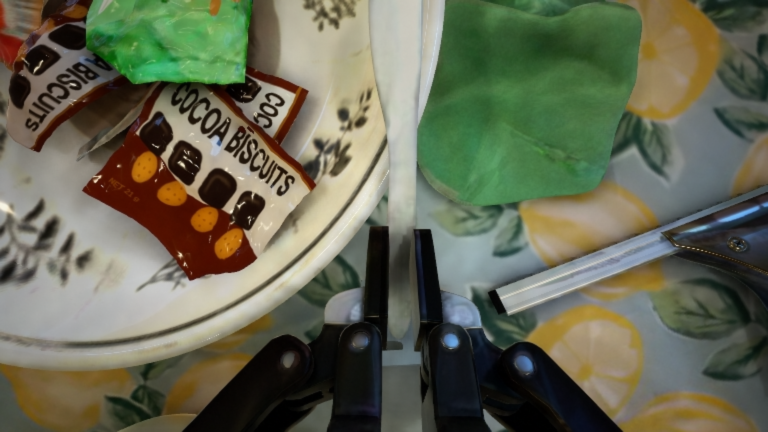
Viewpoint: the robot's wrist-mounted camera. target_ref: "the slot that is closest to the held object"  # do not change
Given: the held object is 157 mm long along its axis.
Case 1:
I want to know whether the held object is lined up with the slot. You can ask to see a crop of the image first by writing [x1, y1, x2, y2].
[330, 260, 460, 390]
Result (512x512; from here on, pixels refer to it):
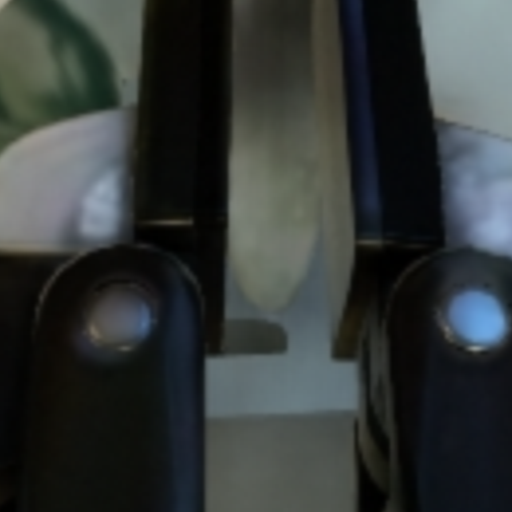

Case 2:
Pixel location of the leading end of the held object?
[273, 310]

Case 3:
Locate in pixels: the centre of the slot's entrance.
[218, 337]

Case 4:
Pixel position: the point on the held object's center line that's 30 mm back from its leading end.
[273, 80]

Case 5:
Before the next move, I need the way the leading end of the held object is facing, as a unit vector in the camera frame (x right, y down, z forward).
[0.02, 0.92, 0.38]

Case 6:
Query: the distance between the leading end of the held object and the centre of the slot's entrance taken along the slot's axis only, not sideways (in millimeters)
0 mm

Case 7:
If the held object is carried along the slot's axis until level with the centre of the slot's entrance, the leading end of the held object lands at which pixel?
[273, 312]

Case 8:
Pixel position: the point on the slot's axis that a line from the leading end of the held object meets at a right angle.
[218, 336]

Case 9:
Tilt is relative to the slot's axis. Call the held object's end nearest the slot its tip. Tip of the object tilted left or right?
Left

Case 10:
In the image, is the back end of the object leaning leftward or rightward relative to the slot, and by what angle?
Rightward, 5°

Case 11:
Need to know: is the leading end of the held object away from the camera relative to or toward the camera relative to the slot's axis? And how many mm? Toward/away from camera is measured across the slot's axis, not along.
away, 3 mm

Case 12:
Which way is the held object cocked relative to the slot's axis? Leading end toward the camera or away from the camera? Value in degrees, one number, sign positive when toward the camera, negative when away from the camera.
9

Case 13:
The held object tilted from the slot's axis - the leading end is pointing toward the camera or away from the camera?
toward
